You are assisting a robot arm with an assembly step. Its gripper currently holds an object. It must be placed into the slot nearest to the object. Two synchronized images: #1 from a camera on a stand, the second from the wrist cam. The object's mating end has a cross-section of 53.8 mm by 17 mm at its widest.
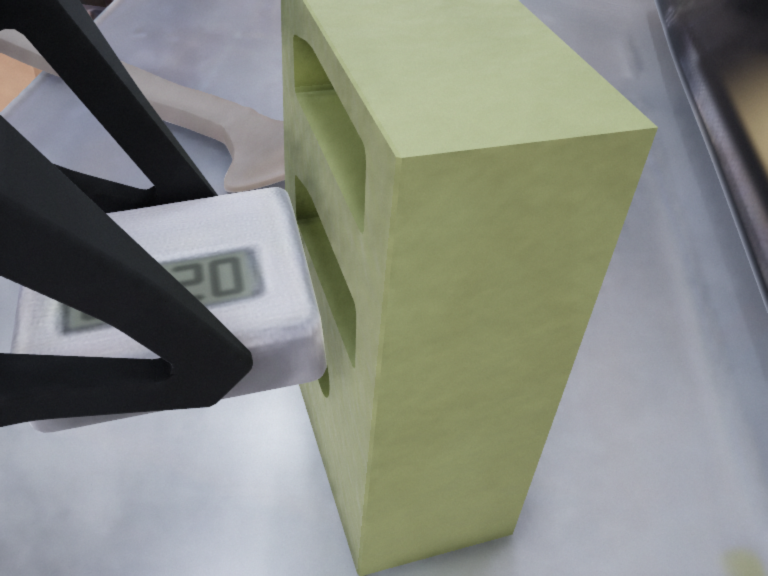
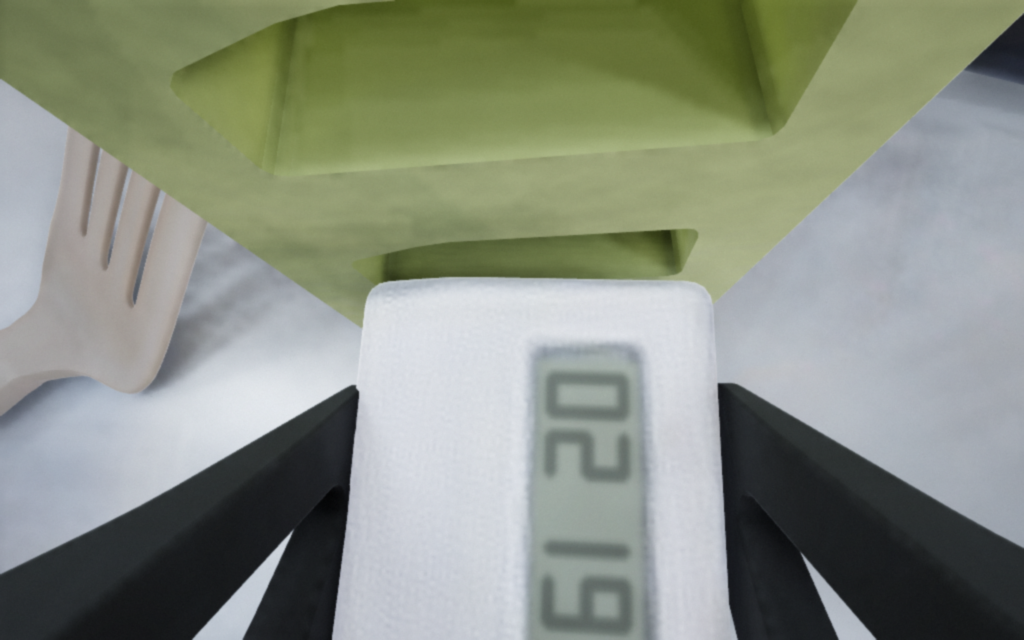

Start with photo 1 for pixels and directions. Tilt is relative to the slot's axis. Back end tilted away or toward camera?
away
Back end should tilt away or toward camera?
toward
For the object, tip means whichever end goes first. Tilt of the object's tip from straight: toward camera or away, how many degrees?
Toward, 7°
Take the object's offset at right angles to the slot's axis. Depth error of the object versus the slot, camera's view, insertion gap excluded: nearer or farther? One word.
nearer
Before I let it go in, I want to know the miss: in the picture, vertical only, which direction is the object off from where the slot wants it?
Down
